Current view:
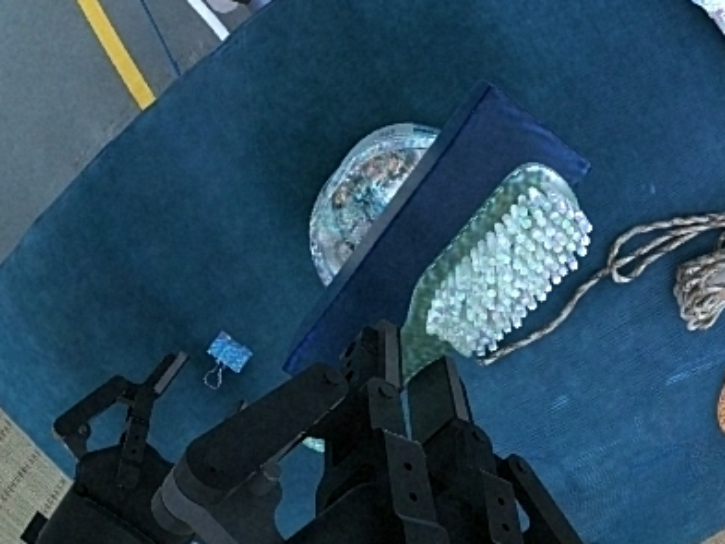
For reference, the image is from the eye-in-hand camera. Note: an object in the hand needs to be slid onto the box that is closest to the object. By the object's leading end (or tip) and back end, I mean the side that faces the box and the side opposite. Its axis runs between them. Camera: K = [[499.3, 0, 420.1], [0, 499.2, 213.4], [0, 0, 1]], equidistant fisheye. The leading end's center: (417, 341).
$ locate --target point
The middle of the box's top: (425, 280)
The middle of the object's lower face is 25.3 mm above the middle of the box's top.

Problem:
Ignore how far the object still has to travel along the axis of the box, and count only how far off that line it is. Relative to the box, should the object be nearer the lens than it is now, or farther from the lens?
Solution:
Nearer
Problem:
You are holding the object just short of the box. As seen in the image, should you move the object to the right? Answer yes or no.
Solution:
Yes
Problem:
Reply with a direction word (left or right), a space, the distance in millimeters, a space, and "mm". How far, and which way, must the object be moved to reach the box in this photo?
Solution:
right 4.6 mm
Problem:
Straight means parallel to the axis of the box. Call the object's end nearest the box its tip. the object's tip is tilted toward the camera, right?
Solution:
yes
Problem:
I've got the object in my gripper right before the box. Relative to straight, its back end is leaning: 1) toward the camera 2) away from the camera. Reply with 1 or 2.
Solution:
2
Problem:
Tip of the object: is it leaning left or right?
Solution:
Right.
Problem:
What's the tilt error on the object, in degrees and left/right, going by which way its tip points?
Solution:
4° right
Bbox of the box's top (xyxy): [279, 84, 595, 424]
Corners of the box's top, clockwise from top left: (491, 84), (595, 167), (375, 424), (279, 371)
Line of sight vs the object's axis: 39°
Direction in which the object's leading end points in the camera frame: [0.03, -0.42, 0.91]
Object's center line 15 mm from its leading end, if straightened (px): (418, 364)
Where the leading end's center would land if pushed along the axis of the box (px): (416, 309)
